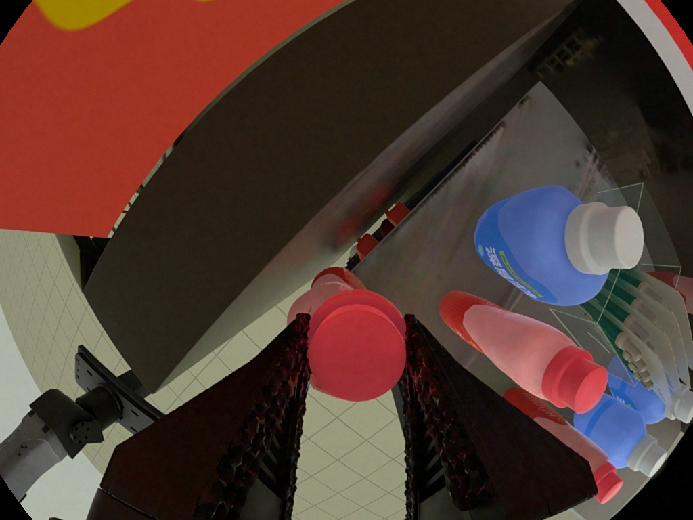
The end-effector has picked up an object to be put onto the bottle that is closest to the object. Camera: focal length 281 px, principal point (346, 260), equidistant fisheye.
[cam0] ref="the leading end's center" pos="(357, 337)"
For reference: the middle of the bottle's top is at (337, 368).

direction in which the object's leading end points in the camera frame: [0.03, 0.05, 1.00]
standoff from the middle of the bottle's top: 13 mm
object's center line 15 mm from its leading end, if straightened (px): (357, 351)
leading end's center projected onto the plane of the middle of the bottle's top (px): (356, 327)
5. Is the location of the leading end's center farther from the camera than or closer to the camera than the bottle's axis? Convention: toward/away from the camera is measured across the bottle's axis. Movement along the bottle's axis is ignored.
closer
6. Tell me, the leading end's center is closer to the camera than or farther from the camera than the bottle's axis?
closer
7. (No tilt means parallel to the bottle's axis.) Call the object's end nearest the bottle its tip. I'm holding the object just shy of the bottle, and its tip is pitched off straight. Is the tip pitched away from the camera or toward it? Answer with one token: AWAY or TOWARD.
AWAY
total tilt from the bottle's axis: 4.9°
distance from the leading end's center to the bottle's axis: 21 mm
